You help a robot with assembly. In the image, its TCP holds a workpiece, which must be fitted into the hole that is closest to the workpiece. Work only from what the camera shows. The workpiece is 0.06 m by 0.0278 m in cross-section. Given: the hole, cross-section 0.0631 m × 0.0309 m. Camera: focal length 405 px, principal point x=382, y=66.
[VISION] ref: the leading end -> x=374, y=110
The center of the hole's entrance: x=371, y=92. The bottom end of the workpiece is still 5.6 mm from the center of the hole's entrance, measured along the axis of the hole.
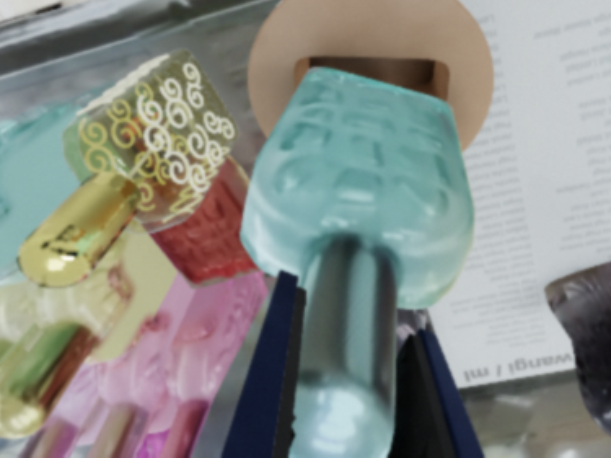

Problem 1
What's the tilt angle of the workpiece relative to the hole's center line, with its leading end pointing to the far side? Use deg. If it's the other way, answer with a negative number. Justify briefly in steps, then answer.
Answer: If it were straight, the workpiece would be seen about 29° from end-on
It's seen about 29° from end-on
Its tail end leans 29 - 29 = 0°
Answer: 0
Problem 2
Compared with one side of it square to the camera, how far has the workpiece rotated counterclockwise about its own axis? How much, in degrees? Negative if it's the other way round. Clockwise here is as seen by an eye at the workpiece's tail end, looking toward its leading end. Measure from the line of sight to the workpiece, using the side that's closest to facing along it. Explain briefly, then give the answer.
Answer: Across its leading end, its midline runs from x=302, y=91 to x=444, y=130
Square to the camera, that would run from x=301, y=99 to x=447, y=121
So it's rolled about 8° clockwise
Answer: -8
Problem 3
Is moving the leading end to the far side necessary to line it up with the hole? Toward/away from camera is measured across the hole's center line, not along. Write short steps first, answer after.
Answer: Leading end at x=374, y=110, hole at x=371, y=92
Gap along the axis ≈ 5.6 mm
Pushed straight in, it lands at x=374, y=104
Its miss has a component of 11.9 px to the far side
Scale that way ≈ 2.15 px/mm
Offset = 11.9 / 2.15 = 5.5 mm
Answer: No
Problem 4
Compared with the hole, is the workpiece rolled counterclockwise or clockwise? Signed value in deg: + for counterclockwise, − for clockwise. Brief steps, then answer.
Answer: Across its leading end, its midline runs from x=302, y=91 to x=444, y=130
Matched to the hole, that would run from x=301, y=106 to x=448, y=115
So it's rolled about 14° clockwise
Answer: -14
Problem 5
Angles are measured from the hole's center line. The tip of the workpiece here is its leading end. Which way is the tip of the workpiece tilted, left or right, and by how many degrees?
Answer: Right, 4 degrees
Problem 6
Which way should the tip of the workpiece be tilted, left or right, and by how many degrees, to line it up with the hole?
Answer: Left, 4 degrees
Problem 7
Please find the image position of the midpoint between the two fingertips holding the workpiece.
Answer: x=328, y=369
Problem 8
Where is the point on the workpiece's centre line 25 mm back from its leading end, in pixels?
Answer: x=369, y=145
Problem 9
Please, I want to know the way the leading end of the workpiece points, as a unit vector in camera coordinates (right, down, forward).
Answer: [0.05, -0.37, 0.93]
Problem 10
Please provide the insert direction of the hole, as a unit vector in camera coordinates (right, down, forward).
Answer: [-0.02, -0.39, 0.92]
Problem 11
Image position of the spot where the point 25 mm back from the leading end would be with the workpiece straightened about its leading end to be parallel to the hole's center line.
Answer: x=374, y=146
